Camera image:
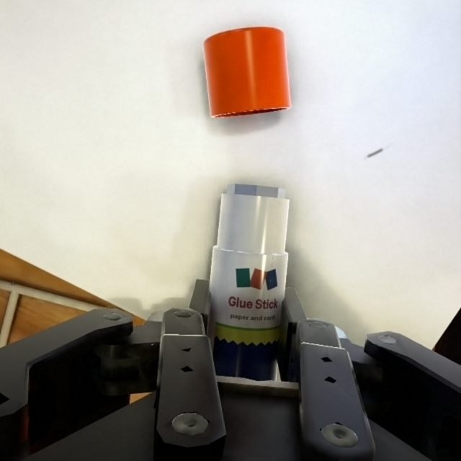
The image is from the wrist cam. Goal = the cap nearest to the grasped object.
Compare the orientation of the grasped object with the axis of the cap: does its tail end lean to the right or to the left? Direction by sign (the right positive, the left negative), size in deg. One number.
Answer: -11

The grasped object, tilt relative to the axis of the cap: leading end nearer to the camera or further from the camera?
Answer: Further

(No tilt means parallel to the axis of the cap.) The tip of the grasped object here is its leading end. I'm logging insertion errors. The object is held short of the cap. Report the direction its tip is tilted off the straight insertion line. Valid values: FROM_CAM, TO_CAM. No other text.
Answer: FROM_CAM

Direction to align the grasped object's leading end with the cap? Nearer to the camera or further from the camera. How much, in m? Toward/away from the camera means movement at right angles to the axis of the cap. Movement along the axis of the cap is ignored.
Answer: Unclear from this view: somewhere between 0.0080 m nearer and 0.0210 m further. I'd look again from closer, or from another side.
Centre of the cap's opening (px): [250, 112]
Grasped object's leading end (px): [256, 186]
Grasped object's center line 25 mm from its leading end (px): [250, 255]
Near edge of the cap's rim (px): [250, 110]
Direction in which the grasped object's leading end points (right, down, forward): [0.09, -0.99, -0.05]
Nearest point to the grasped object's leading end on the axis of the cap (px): [257, 187]
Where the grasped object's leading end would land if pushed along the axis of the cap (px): [249, 113]
